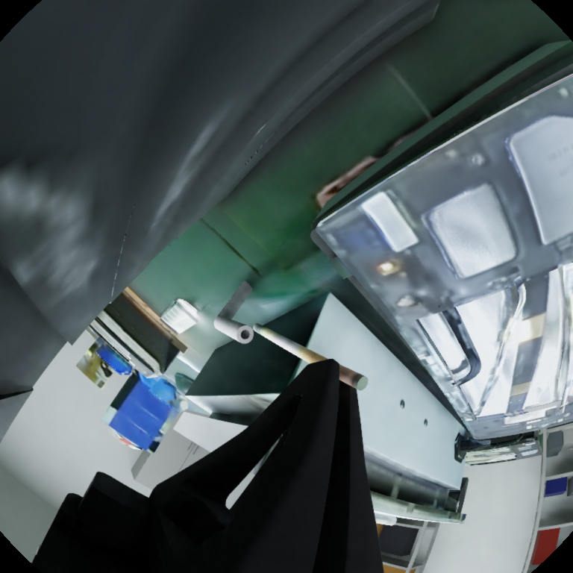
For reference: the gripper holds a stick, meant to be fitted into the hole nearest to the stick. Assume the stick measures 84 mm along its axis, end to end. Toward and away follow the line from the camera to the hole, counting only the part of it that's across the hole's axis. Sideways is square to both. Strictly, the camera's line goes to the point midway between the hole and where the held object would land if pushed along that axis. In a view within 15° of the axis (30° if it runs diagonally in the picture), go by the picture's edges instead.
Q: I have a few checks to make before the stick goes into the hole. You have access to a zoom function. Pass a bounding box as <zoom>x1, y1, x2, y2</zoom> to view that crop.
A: <zoom>200, 270, 300, 370</zoom>
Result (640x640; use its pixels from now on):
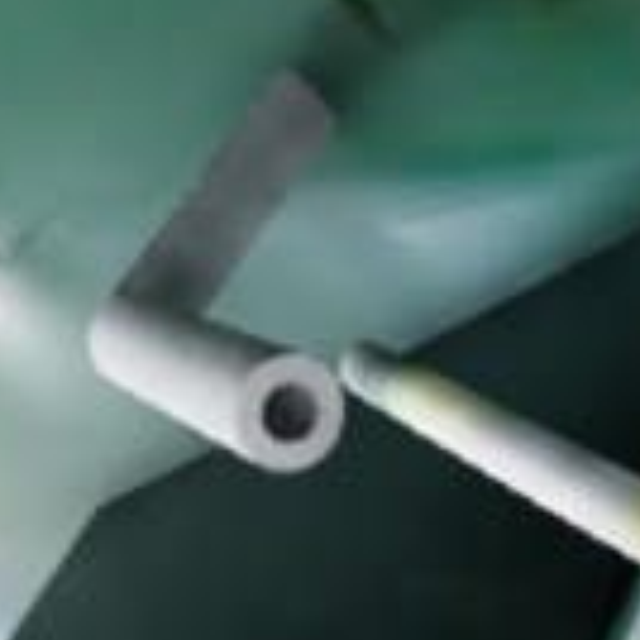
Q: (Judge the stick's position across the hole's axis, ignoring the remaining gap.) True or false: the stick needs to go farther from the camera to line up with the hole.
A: False
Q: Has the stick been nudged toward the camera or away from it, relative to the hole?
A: Away from it
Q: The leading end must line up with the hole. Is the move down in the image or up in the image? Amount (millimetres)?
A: down, 6.4 mm
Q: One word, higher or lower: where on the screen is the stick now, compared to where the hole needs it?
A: higher
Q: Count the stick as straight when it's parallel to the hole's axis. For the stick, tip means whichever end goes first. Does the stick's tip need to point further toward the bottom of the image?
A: Yes
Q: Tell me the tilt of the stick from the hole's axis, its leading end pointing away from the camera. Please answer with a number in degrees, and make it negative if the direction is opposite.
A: 1
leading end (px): (363, 366)
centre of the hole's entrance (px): (290, 413)
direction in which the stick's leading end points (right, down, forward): [-0.48, -0.07, 0.88]
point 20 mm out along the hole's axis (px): (386, 456)
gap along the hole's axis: 3.4 mm
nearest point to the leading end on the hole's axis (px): (304, 419)
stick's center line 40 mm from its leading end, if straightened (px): (610, 451)
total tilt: 5 degrees
